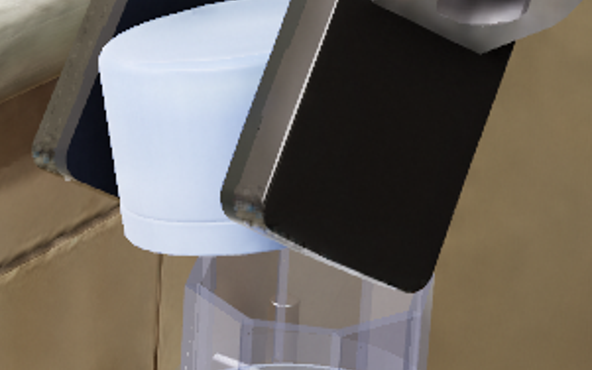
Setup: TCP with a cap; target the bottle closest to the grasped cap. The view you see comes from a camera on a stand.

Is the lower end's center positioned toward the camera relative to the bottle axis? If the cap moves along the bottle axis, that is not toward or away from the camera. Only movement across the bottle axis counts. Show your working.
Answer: Lower end at [277, 209], bottle at [310, 279]
Gap along the axis ≈ 4.9 mm
Pushed straight on, it lands at [274, 255]
Its miss has a component of 21.7 px away from the camera
Scale that way ≈ 4.36 px/mm
Offset = 21.7 / 4.36 = 5.0 mm
=> No

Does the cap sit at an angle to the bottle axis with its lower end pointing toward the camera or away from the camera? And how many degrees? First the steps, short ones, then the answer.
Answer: If it were straight, the cap would be seen about 66° from end-on
It's seen about 75° from end-on
Its upper end leans 75 - 66 = 9° away from the camera, so its lower end points toward the camera
=> Toward, 9°

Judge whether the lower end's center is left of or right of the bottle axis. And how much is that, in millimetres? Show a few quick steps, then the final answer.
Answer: Lower end at [277, 209], bottle at [310, 279]
Gap along the axis ≈ 4.9 mm
Pushed straight on, it lands at [274, 255]
Its miss has a component of 37.9 px left
Scale that way ≈ 10.25 px/mm
Offset = 37.9 / 10.25 = 3.7 mm
=> Left, 3.7 mm

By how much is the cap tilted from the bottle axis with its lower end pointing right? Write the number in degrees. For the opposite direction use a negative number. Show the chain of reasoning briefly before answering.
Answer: Lower end at [277, 209]
10 mm back along its center line: [261, 110]
If it were straight, that would be at [283, 115]
The difference has a component of 22.4 px left
At about 10.35 px/mm, that's 22.4 / 10.35 = 2.2 mm
Its upper end leans asin(2.2 / 10) = 13° that way, so its lower end points right
=> 13
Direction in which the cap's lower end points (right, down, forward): [0.15, 0.96, 0.25]
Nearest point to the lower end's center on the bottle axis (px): [314, 233]
